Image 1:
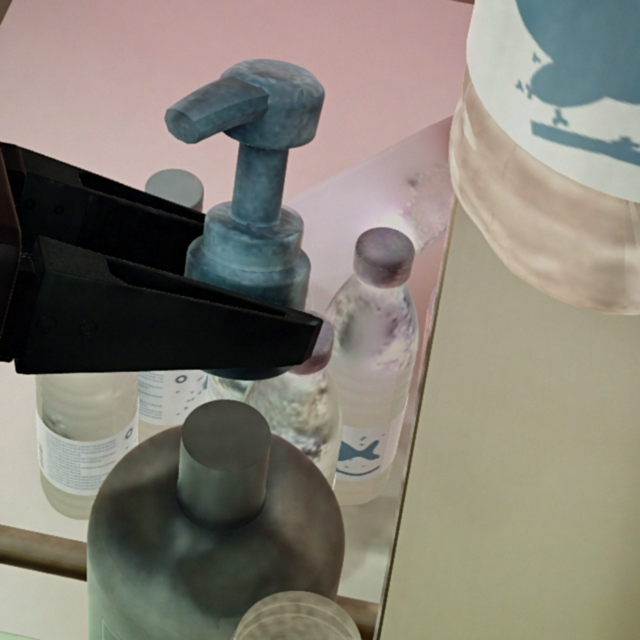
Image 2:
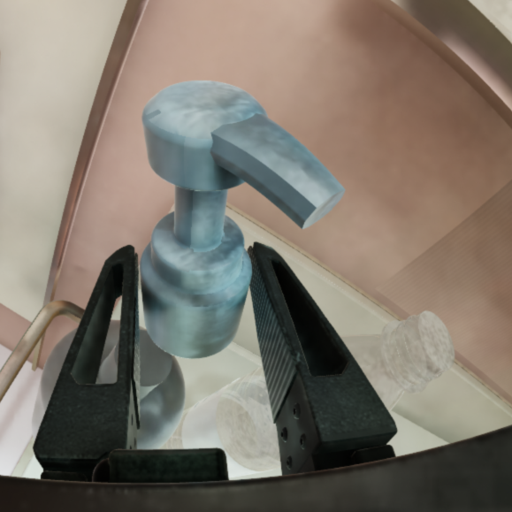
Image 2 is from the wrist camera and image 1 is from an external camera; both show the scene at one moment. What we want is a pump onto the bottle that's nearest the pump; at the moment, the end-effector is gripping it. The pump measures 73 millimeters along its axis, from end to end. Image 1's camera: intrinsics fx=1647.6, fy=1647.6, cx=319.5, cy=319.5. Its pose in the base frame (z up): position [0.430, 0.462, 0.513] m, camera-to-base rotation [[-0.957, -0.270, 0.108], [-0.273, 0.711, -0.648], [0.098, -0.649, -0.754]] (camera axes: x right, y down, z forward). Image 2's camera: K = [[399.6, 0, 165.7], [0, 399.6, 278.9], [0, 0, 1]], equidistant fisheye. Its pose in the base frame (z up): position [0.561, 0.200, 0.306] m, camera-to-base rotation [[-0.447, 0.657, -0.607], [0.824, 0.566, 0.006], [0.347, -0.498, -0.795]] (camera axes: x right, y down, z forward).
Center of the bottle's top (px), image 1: (226, 434)
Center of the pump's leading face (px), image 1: (237, 351)
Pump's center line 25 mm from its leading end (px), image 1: (249, 259)
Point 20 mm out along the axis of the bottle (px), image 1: (230, 387)
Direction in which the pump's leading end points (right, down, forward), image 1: [-0.14, 0.88, 0.45]
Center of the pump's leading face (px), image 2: (191, 317)
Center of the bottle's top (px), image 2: (143, 357)
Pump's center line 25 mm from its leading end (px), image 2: (196, 264)
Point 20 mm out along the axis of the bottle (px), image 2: (161, 338)
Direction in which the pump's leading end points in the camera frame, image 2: [0.01, 0.63, 0.77]
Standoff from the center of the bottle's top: 3.86 cm
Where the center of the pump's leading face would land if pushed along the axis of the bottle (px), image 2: (152, 359)
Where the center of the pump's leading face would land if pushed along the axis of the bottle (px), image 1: (228, 445)

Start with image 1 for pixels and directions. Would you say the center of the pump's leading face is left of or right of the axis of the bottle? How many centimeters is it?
0.07 cm right

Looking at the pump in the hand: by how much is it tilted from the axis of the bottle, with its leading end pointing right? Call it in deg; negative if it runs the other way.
-2

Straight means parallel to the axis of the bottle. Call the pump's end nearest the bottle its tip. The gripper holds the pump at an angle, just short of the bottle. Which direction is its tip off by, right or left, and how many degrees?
Left, 2 degrees

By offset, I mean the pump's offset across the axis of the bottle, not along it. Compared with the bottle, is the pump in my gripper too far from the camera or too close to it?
It's too close to the camera.

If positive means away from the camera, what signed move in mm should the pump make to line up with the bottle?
+3.5 mm

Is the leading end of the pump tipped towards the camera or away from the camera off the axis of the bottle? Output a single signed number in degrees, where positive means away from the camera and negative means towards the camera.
-22
